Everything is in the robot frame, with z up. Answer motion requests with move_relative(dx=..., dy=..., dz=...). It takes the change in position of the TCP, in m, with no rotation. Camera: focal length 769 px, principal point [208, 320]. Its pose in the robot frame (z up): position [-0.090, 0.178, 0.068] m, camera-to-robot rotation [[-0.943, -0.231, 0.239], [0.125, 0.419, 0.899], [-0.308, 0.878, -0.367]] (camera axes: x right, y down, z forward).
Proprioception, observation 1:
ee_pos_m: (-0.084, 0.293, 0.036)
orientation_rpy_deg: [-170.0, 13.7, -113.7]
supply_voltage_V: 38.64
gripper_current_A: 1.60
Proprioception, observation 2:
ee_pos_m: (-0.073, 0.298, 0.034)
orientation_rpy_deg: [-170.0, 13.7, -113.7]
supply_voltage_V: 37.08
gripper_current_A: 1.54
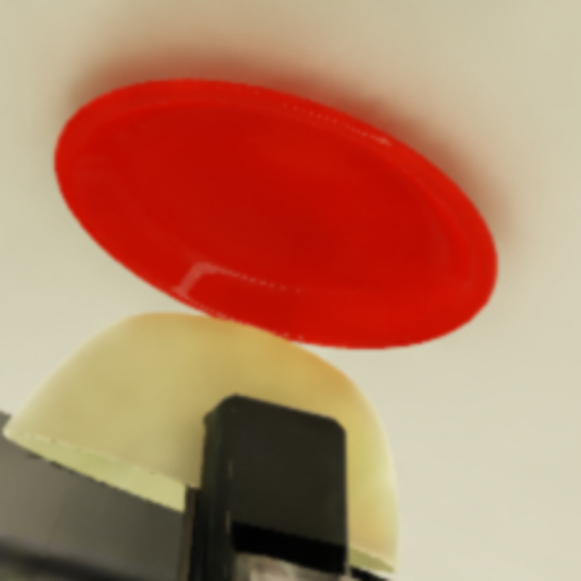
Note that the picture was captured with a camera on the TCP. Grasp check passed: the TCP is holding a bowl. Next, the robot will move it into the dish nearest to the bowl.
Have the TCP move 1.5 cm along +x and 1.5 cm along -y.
move_relative(dx=0.015, dy=-0.015, dz=0.000)
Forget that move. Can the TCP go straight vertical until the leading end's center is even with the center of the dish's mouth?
move_relative(dx=0.000, dy=0.000, dz=-0.023)
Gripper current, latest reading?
1.54 A
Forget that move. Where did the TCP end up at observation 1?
(-0.084, 0.293, 0.036)
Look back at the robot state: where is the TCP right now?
(-0.073, 0.298, 0.034)
